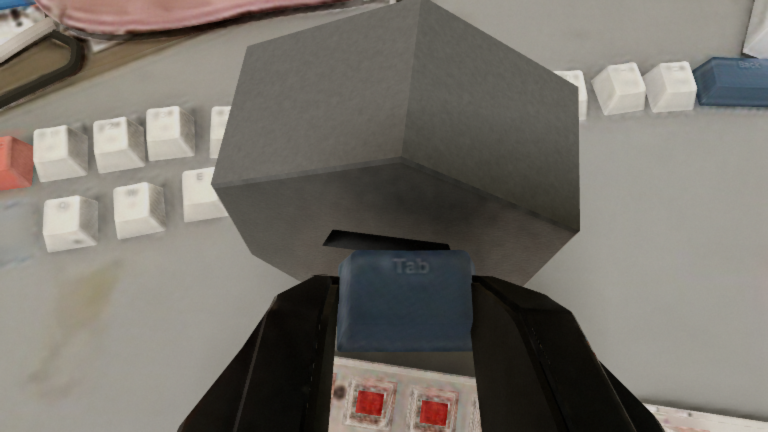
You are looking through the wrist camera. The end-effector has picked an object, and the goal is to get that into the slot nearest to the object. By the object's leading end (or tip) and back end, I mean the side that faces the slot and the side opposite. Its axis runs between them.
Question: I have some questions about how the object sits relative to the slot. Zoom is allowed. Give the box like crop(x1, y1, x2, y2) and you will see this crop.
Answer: crop(240, 52, 620, 432)
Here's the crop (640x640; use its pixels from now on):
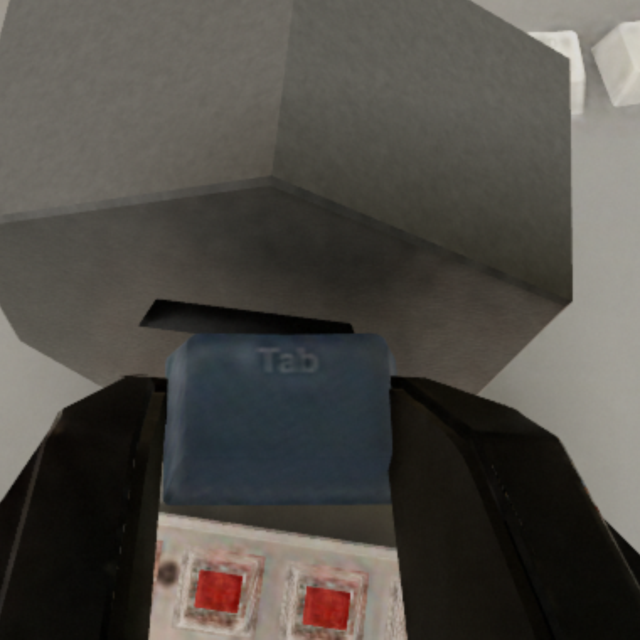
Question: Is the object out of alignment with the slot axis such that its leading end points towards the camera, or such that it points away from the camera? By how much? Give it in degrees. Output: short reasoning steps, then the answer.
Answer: Leading end at (283,340)
10 mm back along its center line: (286,423)
If it were straight, that would be at (274,424)
The difference has a component of 1.2 px towards the camera
At about 2.15 px/mm, that's 1.2 / 2.15 = 0.6 mm
Its back end leans asin(0.6 / 10) = 3° that way, so its leading end points away from the camera
Answer: away, 3°
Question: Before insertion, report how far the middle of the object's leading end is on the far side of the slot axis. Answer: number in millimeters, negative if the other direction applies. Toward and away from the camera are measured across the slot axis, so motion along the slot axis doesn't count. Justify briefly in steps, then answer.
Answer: Leading end at (283,340), slot at (251,326)
Gap along the axis ≈ 4.4 mm
Pushed straight in, it lands at (287,305)
Its miss has a component of 24.9 px towards the camera
Scale that way ≈ 2.79 px/mm
Offset = 24.9 / 2.79 = 8.9 mm
Answer: -8.9
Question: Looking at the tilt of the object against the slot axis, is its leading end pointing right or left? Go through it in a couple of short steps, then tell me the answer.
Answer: Leading end at (283,340)
10 mm back along its center line: (286,423)
If it were straight, that would be at (274,424)
The difference has a component of 12.0 px right
At about 8.88 px/mm, that's 12.0 / 8.88 = 1.4 mm
Its back end leans asin(1.4 / 10) = 8° that way, so its leading end points left
Answer: left
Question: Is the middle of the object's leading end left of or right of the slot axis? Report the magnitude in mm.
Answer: right, 4.1 mm
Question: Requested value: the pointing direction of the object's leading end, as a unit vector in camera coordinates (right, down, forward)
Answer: [-0.01, -0.90, 0.43]
